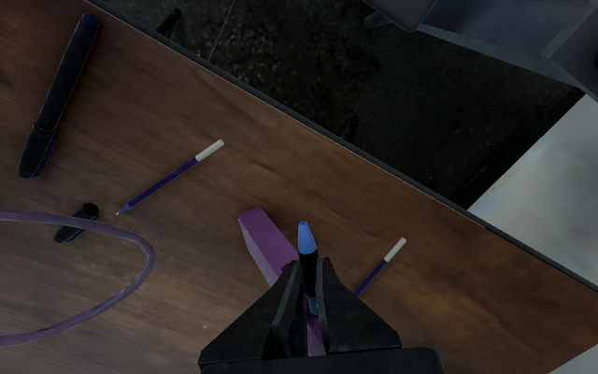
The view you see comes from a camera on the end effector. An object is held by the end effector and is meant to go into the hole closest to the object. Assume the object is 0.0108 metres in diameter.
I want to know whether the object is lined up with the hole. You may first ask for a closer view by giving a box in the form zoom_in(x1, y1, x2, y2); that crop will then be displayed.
zoom_in(250, 250, 370, 370)
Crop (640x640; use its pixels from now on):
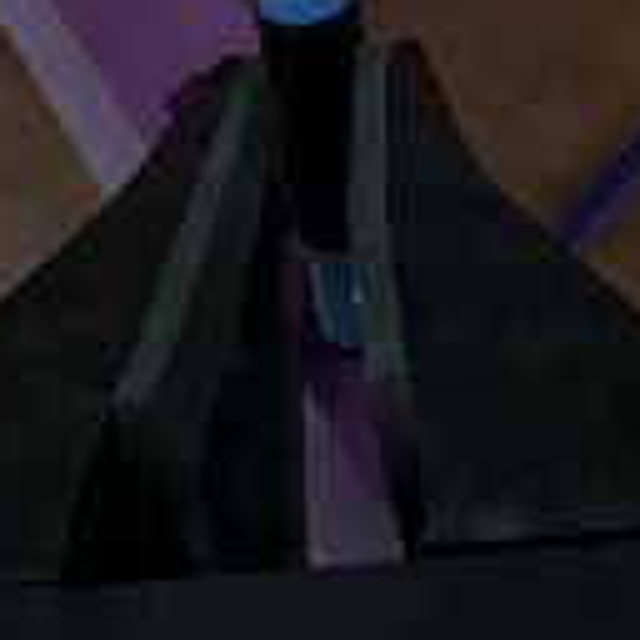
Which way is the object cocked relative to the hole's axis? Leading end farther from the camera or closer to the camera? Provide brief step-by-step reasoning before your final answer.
Leading end at x=364, y=321
30 mm back along its center line: x=320, y=77
If it were straight, that would be at x=318, y=110
The difference has a component of 35.2 px farther from the camera
At about 7.19 px/mm, that's 35.2 / 7.19 = 4.9 mm
Its rear end leans asin(4.9 / 30) = 9° that way, so its leading end points closer to the camera
Answer: Closer
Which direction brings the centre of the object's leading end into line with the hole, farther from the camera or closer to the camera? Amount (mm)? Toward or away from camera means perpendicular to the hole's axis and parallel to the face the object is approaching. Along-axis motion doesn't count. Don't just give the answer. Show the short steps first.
Leading end at x=364, y=321, hole at x=369, y=315
Gap along the axis ≈ 2.3 mm
Pushed straight in, it lands at x=367, y=336
Its miss has a component of 19.7 px closer to the camera
Scale that way ≈ 7.73 px/mm
Offset = 19.7 / 7.73 = 2.5 mm
Answer: 2.5 mm farther
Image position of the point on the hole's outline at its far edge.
x=359, y=272
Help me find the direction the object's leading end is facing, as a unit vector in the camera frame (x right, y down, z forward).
[0.16, 0.93, 0.34]
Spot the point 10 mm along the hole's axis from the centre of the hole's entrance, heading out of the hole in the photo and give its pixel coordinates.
x=355, y=250
